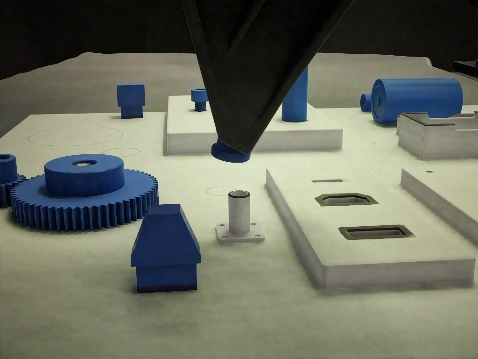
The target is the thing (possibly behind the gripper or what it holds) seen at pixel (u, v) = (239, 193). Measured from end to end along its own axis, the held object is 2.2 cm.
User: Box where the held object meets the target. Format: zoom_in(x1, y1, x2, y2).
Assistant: zoom_in(180, 130, 280, 230)
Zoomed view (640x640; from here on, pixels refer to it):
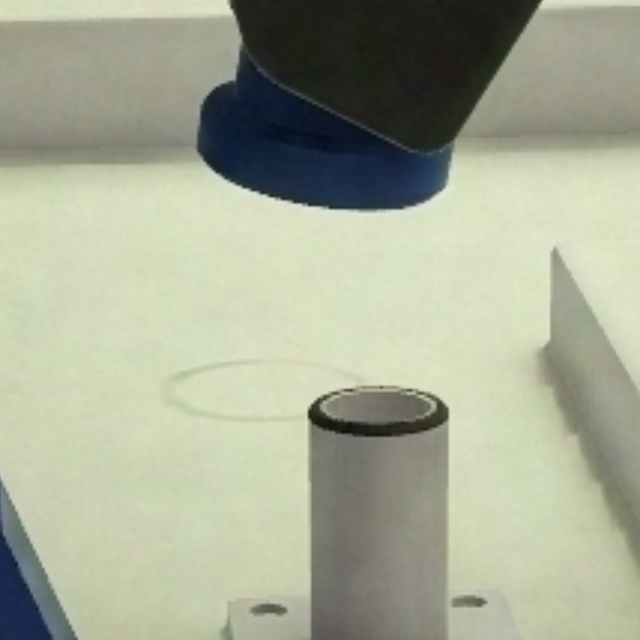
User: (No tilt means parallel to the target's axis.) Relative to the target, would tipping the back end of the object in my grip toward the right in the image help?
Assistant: No
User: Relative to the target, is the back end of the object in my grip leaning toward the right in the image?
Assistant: Yes
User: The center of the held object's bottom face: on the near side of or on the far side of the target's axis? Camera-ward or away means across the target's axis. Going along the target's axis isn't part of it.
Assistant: Near side
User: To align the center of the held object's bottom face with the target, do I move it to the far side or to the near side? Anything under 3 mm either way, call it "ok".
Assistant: ok
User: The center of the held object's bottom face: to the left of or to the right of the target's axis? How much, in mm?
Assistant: Left, 3.3 mm
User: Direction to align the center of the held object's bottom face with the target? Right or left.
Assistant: Right
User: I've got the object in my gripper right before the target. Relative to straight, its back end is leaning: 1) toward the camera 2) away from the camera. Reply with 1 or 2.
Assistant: 1
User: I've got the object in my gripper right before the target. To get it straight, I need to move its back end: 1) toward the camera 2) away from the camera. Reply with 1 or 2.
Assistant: 2
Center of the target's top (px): [378, 405]
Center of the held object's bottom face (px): [320, 170]
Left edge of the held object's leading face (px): [193, 151]
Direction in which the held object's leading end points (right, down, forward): [-0.15, 0.93, 0.34]
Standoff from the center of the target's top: 14.8 mm
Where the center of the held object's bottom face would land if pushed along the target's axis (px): [322, 415]
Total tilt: 9.8 degrees
